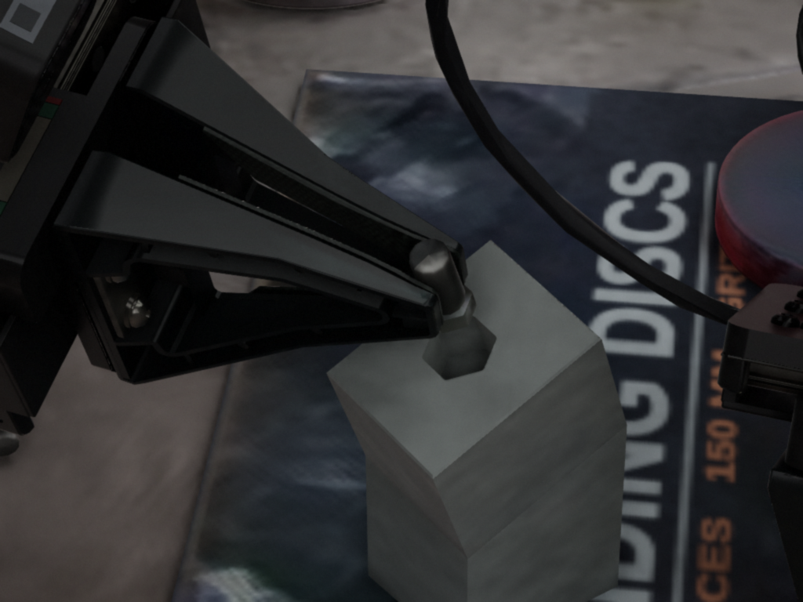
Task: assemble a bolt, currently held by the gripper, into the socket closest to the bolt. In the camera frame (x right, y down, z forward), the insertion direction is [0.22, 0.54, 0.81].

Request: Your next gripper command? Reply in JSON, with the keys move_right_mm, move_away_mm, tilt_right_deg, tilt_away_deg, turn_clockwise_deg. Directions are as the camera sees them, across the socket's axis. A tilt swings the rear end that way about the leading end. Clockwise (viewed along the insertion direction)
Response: {"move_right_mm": -1.2, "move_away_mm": 0.9, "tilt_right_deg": 1, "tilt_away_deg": 1, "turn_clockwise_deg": 0}

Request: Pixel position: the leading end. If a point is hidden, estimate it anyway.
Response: (452, 313)

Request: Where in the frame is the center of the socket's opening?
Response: (459, 347)

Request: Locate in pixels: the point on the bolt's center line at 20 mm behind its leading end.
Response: (431, 265)

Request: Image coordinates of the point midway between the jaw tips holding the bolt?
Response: (442, 282)

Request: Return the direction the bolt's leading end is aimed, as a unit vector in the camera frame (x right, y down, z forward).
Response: [0.24, 0.52, 0.82]

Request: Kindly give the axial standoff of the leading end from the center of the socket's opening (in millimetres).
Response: 15 mm

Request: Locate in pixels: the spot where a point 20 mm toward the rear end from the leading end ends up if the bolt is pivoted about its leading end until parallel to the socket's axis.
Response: (433, 263)

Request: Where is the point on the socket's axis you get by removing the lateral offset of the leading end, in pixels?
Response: (445, 312)
